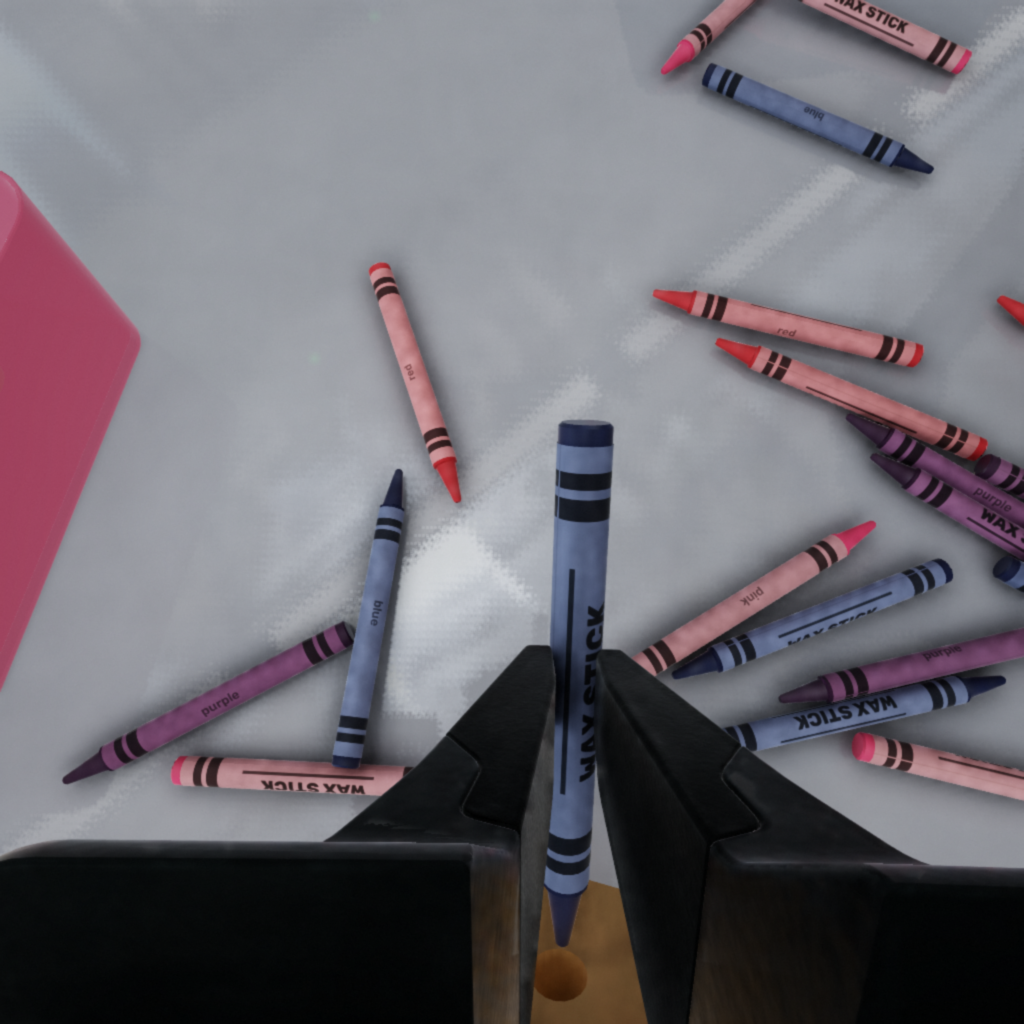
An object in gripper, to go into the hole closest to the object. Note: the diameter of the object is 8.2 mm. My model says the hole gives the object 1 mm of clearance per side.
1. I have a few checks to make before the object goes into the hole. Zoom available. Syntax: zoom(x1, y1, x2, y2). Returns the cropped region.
zoom(430, 714, 740, 1024)
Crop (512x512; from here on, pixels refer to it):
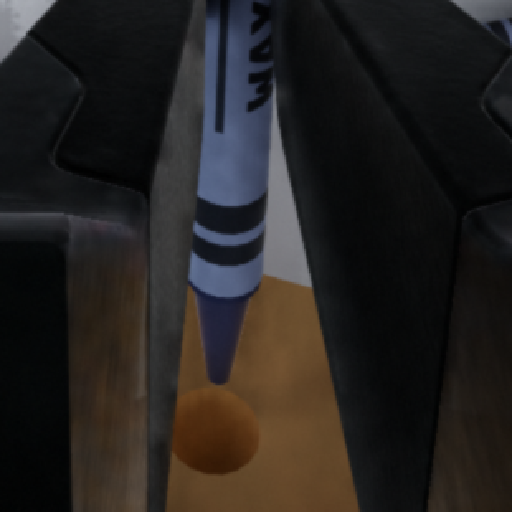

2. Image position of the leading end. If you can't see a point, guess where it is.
(218,378)

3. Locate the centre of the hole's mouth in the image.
(212,429)

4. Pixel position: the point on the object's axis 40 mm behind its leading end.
(233,52)

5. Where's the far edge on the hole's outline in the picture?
(214,387)

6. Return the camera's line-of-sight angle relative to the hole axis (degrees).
41 degrees

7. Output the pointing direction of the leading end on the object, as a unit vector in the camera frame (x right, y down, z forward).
[-0.02, 0.97, 0.25]

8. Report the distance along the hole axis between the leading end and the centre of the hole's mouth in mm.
4.3 mm

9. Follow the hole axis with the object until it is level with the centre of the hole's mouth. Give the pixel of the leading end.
(217,409)

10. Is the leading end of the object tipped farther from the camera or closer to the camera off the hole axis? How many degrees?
0 degrees

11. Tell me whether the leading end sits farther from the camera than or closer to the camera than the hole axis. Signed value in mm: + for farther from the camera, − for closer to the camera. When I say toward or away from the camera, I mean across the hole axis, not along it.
2.4

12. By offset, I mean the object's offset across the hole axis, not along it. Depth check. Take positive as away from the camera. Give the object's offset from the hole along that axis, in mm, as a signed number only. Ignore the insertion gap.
+2.4
